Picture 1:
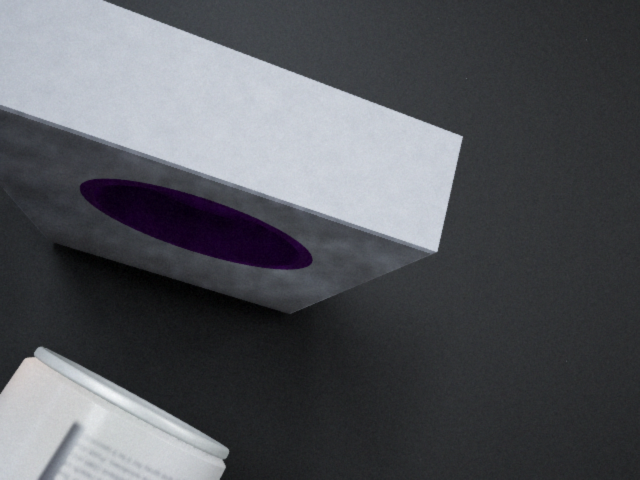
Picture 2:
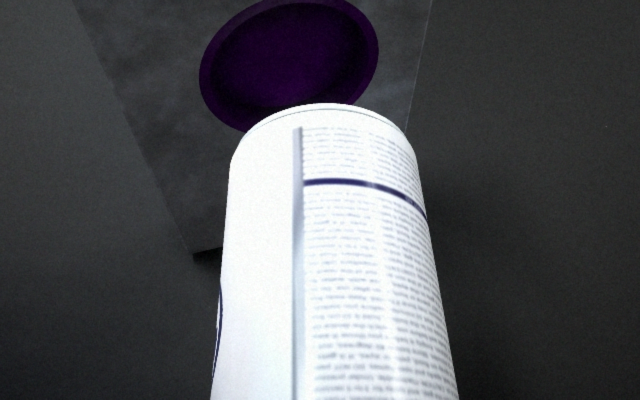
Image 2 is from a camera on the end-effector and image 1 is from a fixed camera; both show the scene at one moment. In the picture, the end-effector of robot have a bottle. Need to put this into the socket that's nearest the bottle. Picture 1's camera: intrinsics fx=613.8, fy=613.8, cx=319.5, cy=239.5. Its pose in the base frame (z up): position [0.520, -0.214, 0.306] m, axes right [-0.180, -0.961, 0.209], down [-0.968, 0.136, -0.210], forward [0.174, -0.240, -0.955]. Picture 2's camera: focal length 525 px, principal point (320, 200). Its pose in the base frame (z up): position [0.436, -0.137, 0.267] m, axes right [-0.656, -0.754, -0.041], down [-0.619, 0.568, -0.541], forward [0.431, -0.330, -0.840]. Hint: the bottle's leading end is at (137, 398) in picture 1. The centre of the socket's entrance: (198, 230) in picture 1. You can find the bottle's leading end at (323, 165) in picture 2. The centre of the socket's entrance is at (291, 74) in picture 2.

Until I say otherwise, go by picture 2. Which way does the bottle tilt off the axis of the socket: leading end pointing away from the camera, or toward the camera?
Away
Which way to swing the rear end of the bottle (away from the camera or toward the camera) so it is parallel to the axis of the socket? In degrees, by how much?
Away, 4°
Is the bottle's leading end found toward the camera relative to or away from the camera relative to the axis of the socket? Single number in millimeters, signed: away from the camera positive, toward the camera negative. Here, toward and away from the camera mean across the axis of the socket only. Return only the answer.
-6
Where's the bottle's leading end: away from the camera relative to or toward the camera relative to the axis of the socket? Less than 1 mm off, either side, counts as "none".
Toward
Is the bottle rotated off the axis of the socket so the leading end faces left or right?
Right
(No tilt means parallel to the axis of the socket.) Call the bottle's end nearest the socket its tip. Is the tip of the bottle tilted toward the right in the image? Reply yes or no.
yes
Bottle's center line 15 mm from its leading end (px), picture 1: (105, 450)
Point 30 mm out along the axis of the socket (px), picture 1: (166, 326)
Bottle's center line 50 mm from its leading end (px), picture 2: (329, 308)
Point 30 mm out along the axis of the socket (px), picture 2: (311, 130)
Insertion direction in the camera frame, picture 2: [-0.26, -0.81, 0.53]
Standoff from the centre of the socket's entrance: 51 mm
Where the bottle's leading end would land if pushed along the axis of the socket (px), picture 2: (287, 62)
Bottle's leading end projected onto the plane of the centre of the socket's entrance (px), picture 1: (195, 224)
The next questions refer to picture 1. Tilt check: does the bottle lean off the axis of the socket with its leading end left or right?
Right
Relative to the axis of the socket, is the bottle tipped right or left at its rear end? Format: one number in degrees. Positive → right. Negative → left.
-13
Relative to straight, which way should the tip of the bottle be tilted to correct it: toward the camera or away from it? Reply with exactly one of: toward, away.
toward
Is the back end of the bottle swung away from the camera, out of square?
No
